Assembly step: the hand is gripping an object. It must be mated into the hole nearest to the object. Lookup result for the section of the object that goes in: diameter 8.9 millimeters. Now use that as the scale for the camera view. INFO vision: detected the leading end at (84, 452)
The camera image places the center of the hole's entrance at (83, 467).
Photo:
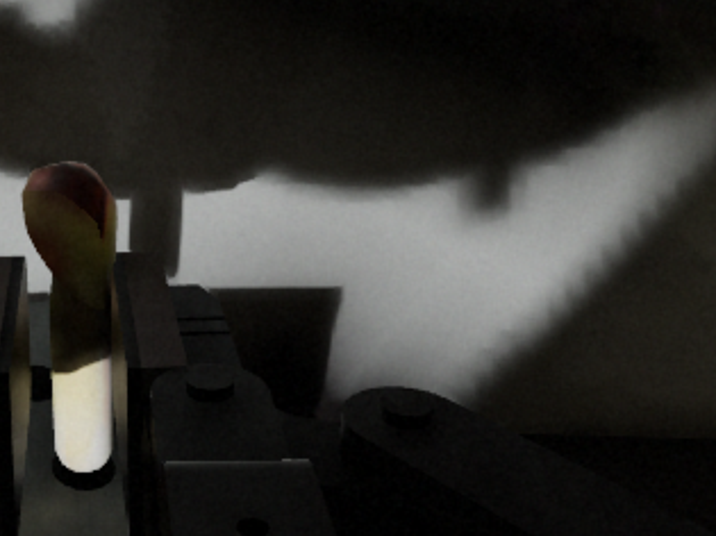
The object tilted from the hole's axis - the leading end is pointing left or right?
Right

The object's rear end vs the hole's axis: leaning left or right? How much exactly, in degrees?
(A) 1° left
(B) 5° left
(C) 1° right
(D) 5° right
B

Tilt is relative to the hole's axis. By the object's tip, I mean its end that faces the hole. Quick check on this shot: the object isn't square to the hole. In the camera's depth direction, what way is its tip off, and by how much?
Away from the camera, 12°

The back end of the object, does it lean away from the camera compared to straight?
No

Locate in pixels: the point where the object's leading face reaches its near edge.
(82, 476)

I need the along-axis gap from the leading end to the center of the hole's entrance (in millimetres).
2.4

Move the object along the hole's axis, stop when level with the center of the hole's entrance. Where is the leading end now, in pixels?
(83, 464)
